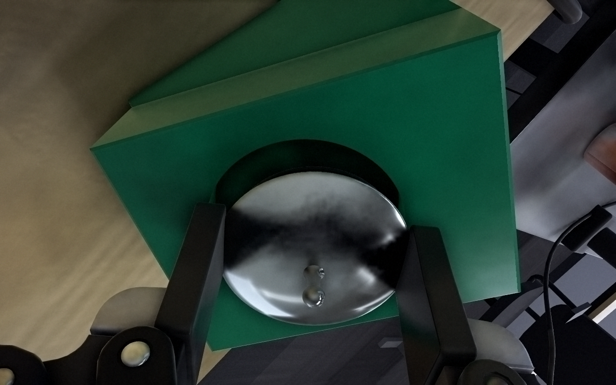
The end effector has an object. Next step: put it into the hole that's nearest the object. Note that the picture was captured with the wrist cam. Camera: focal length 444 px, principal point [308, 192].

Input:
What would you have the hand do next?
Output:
Shift the object 2.2 mm left and 2.7 mm towards the camera. Then slide it straight in.
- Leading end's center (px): [313, 239]
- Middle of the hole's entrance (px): [305, 230]
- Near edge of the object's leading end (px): [316, 165]
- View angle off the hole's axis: 35.8 deg
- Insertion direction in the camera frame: [0.02, -0.51, 0.86]
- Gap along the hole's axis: 0.6 mm
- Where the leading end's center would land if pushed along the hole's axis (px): [313, 238]
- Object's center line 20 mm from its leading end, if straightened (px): [313, 290]
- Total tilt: 0.6 deg
